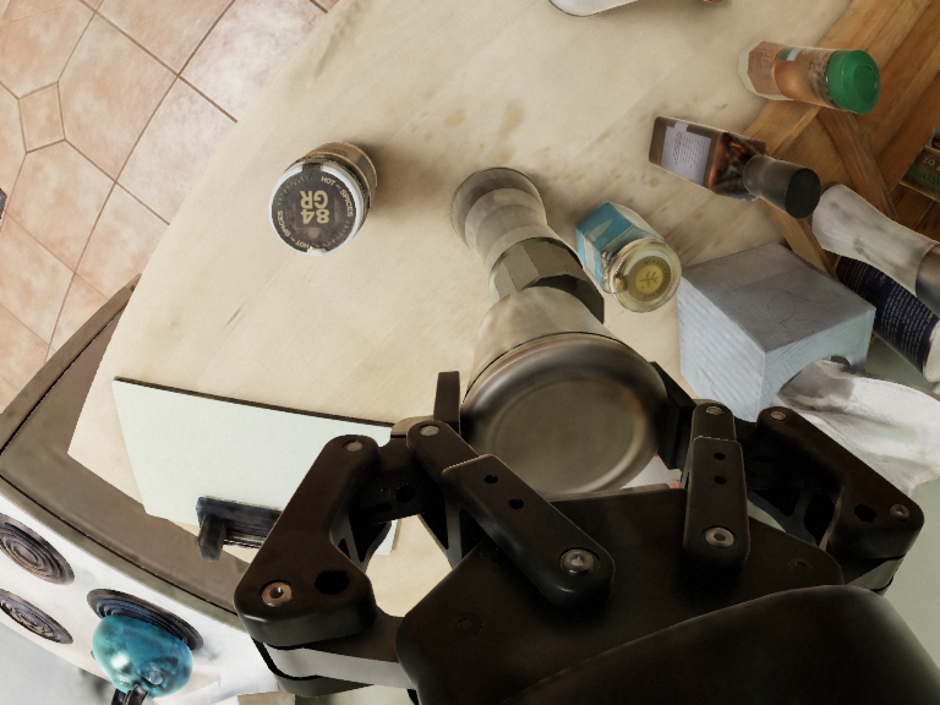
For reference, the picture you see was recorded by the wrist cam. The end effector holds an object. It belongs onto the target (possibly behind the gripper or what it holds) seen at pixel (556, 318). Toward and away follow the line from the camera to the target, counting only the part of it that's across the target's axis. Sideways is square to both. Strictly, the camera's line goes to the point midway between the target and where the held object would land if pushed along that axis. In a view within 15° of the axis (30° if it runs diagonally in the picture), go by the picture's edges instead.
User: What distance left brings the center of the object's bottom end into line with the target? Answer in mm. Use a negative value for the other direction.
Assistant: -11.8

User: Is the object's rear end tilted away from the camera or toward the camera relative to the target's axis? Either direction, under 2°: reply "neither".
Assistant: Toward

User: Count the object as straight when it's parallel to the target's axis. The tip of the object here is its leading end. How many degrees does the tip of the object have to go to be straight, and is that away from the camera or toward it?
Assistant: 4.1°, toward the camera

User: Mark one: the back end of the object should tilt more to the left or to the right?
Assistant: right
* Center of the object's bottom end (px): [536, 342]
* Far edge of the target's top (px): [574, 356]
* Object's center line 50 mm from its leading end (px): [560, 418]
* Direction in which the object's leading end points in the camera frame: [-0.04, -0.49, 0.87]
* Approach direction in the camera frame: [-0.10, -0.53, 0.84]
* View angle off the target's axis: 32.1°
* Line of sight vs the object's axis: 29.6°
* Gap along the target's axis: 10.6 mm
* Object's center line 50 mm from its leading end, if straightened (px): [570, 424]
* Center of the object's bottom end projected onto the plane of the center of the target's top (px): [530, 329]
